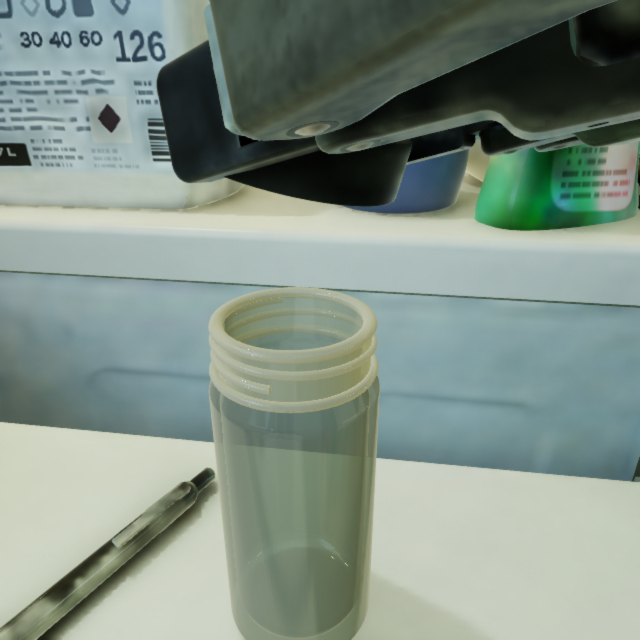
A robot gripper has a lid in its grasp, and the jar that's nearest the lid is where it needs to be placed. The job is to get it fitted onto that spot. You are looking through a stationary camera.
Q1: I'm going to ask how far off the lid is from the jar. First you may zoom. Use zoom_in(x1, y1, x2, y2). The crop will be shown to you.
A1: zoom_in(150, 30, 540, 420)
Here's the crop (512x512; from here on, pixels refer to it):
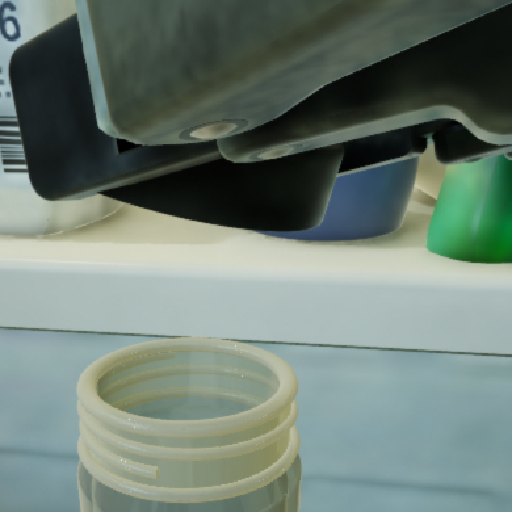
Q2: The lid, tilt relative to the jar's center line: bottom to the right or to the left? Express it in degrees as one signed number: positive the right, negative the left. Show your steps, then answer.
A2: Bottom at (182, 182)
10 mm back along its center line: (195, 124)
If it were straight, that would be at (180, 122)
The difference has a component of 14.5 px to the right
At about 5.88 px/mm, that's 14.5 / 5.88 = 2.5 mm
Its back end leans asin(2.5 / 10) = 14° that way, so its bottom points to the left
Answer: -14
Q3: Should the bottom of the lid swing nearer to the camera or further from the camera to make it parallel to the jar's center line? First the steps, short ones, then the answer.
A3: If it were straight, the lid would be seen about 81° from end-on
It's seen about 79° from end-on
Its back end leans 81 - 79 = 2° nearer to the camera, so its bottom points further from the camera
Answer: Nearer
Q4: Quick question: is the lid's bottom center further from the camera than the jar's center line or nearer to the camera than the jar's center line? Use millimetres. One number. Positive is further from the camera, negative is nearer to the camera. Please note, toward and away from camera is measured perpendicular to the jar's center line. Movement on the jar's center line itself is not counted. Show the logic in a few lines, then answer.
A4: Bottom at (182, 182), jar at (188, 373)
Gap along the axis ≈ 37.0 mm
Pushed straight on, it lands at (188, 373)
Its miss has a component of 0.1 px further from the camera
Scale that way ≈ 2.06 px/mm
Offset = 0.1 / 2.06 = 0.0 mm
Answer: 0.0
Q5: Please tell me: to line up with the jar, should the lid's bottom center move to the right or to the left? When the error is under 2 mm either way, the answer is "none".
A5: none
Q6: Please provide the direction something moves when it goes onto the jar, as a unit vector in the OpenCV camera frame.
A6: [0.01, 0.91, 0.42]
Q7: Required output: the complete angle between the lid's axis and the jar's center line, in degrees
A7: 15°
